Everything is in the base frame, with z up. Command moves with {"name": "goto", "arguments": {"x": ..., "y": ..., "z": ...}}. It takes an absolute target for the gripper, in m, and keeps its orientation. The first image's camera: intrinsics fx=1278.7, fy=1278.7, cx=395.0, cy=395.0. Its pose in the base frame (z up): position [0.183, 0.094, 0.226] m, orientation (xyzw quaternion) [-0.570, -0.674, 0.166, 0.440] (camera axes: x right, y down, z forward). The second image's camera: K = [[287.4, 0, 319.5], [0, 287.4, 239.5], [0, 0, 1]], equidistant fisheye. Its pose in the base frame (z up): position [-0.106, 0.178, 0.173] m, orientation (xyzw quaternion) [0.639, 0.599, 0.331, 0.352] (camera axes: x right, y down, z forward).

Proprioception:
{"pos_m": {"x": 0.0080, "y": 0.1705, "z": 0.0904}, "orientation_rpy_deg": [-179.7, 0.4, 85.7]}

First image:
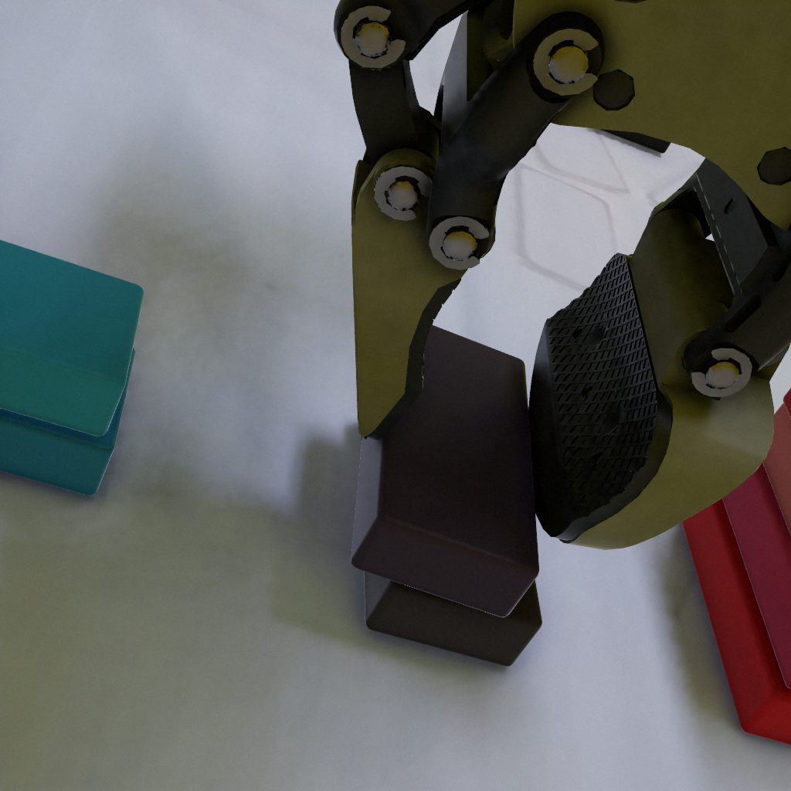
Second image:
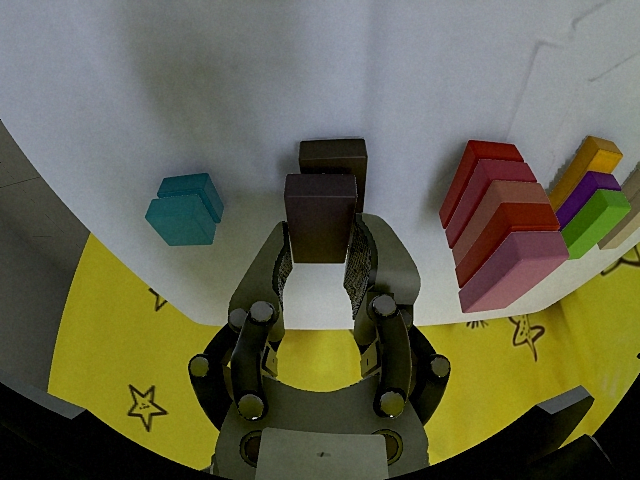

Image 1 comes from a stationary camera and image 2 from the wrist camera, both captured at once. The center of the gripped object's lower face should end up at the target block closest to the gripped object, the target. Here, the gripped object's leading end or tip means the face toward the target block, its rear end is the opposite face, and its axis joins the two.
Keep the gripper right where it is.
{"name": "goto", "arguments": {"x": 0.0080, "y": 0.1705, "z": 0.0904}}
